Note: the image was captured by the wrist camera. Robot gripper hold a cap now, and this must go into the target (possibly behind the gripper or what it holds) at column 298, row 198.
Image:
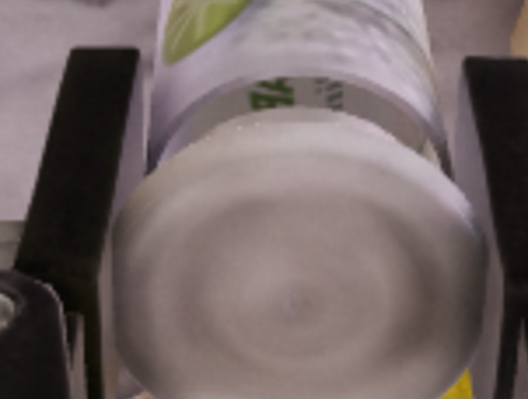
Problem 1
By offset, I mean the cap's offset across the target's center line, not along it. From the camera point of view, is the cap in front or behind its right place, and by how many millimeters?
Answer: Behind, 1.5 mm
